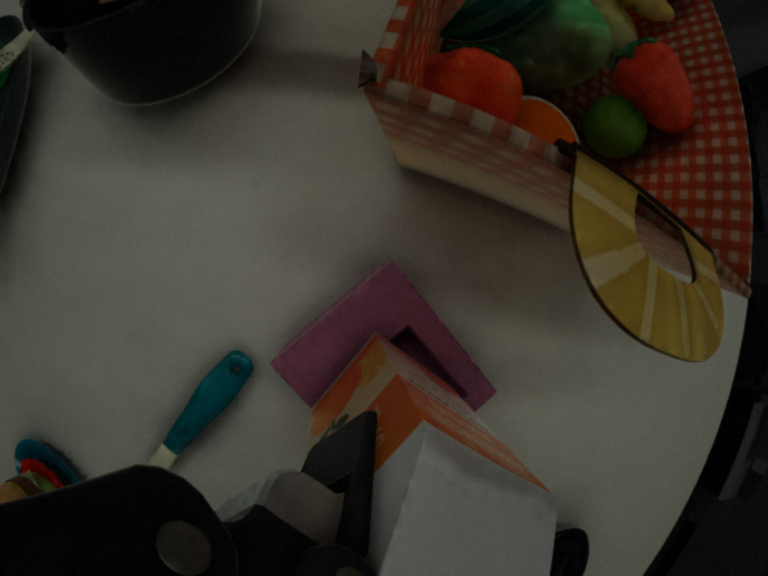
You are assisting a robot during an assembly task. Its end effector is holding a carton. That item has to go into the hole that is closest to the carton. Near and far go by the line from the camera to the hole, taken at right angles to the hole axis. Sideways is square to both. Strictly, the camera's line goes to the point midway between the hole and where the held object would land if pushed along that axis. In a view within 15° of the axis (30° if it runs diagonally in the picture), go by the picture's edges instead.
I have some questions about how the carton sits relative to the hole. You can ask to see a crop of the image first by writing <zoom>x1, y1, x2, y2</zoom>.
<zoom>150, 206, 520, 576</zoom>
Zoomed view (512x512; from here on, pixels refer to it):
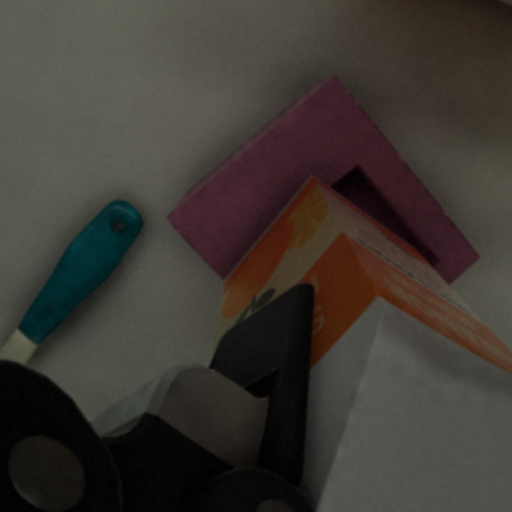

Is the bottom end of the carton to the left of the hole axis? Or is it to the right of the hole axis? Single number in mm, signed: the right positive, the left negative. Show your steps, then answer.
Leading end at (320, 265), hole at (346, 261)
Gap along the axis ≈ 1.1 mm
Pushed straight in, it lands at (320, 264)
Its miss has a component of 24.8 px to the left
Scale that way ≈ 3.53 px/mm
Offset = 24.8 / 3.53 = 7.0 mm
Answer: -7.0

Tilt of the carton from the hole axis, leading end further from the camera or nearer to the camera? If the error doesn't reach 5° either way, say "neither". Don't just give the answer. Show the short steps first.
Leading end at (320, 265)
50 mm back along its center line: (357, 365)
If it were straight, that would be at (354, 359)
The difference has a component of 6.0 px further from the camera
At about 4.32 px/mm, that's 6.0 / 4.32 = 1.4 mm
Its tail end leans asin(1.4 / 50) = 2° that way, so its leading end points nearer to the camera
Answer: neither

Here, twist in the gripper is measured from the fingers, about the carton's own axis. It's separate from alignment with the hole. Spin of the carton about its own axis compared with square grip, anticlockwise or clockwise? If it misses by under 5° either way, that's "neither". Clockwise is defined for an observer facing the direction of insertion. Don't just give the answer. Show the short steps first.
Across its leading end, its midline runs from (278, 315) to (364, 211)
Square in the fingers, that would run from (271, 309) to (372, 218)
So it's rolled about 8° anticlockwise
Answer: Anticlockwise

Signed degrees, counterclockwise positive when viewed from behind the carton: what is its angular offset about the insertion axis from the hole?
+12

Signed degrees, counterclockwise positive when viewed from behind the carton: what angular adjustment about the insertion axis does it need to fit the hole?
-12

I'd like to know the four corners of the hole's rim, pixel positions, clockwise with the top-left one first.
(243, 256), (358, 161), (440, 261), (334, 347)

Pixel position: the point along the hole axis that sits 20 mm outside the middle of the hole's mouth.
(360, 288)

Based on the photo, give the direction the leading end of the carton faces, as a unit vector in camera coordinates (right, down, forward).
[-0.14, -0.07, 0.99]
